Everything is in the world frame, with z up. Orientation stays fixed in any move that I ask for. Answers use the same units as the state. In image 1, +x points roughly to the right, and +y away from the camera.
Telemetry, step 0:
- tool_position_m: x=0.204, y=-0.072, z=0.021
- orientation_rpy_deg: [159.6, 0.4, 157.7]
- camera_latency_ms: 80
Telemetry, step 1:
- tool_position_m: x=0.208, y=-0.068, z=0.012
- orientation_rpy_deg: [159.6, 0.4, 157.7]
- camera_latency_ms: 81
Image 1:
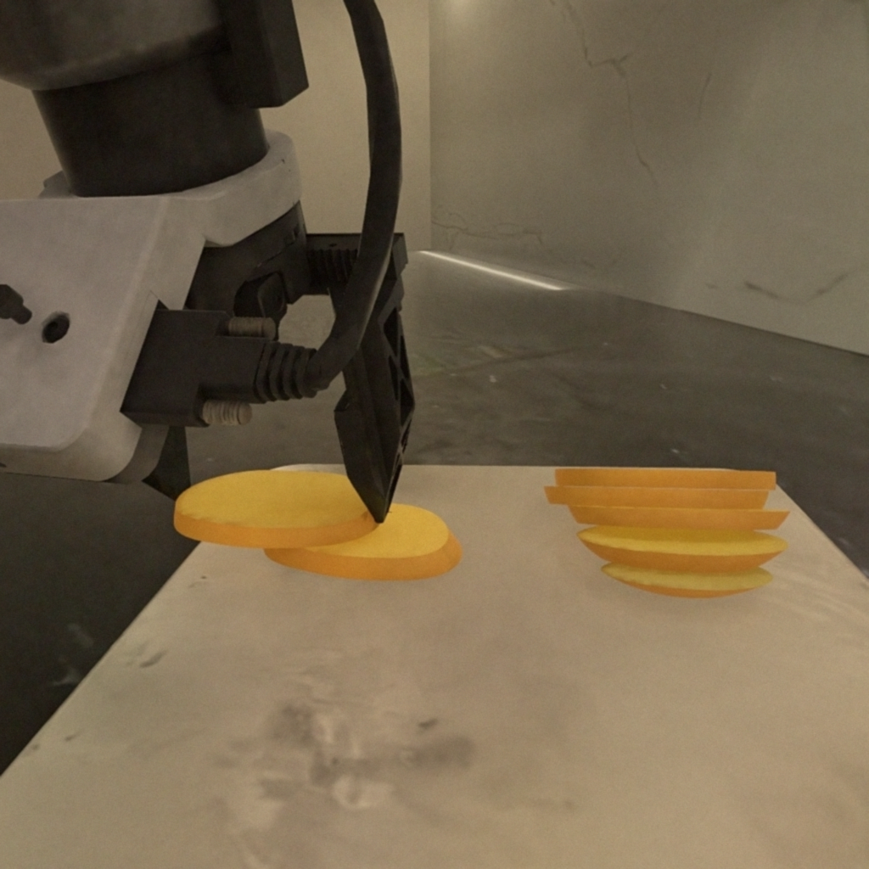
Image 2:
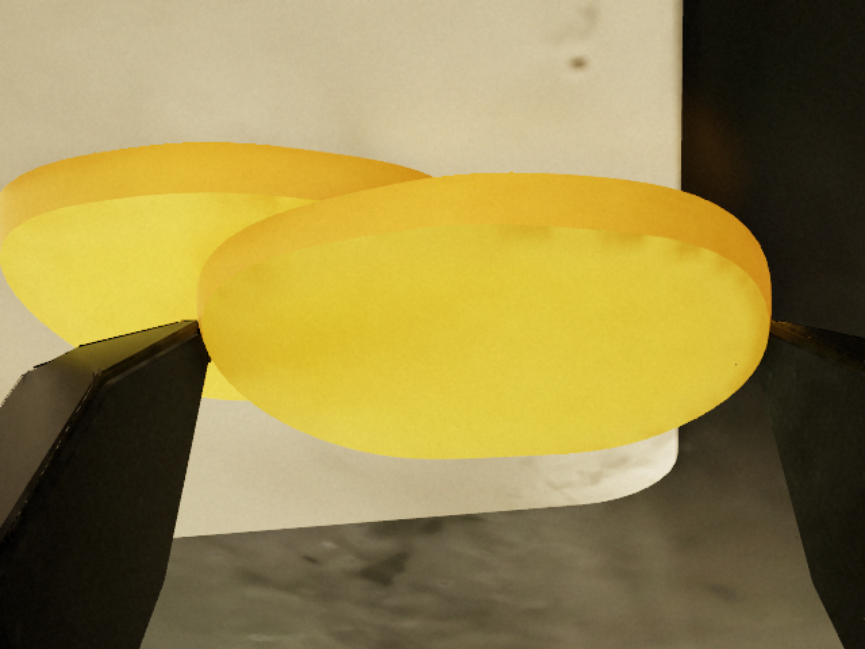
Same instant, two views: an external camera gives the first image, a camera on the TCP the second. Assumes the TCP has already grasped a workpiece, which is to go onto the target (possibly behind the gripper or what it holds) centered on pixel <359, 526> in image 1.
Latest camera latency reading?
81 ms
